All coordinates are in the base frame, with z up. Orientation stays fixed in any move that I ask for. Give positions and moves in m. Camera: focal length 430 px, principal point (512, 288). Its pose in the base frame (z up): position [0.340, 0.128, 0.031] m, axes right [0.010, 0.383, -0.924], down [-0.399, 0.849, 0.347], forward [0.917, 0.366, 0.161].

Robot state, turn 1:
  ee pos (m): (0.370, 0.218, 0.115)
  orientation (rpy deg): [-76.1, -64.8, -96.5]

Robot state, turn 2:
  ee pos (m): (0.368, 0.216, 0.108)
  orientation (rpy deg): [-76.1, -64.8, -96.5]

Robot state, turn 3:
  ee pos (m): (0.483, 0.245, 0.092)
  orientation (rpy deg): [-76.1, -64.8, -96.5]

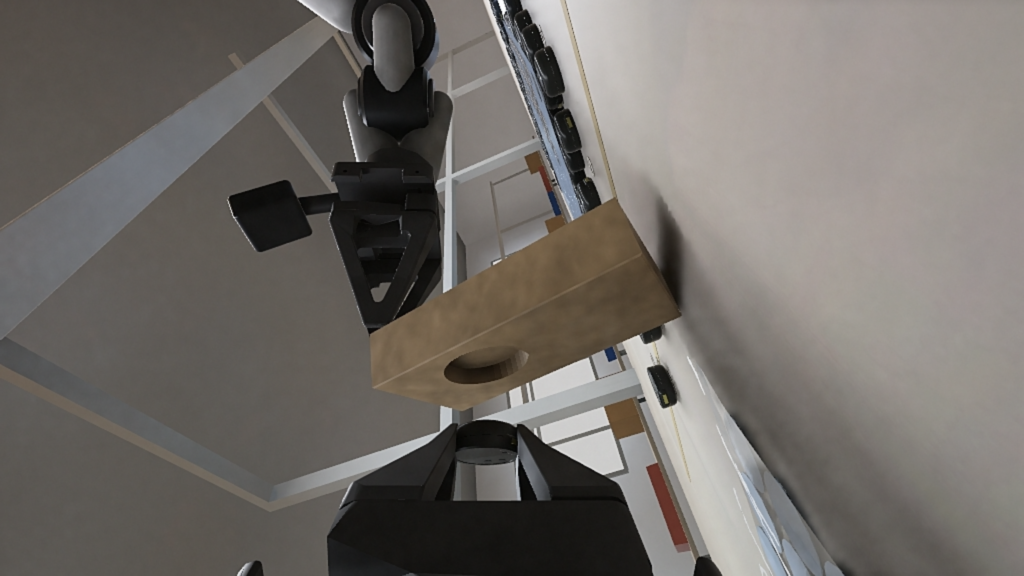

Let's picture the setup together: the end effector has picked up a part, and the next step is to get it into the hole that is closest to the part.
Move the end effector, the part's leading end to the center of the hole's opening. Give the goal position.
(0.488, 0.220, 0.081)
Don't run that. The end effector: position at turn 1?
(0.370, 0.218, 0.115)
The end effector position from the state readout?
(0.483, 0.245, 0.092)
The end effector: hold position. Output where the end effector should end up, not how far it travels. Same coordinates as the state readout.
(0.483, 0.245, 0.092)
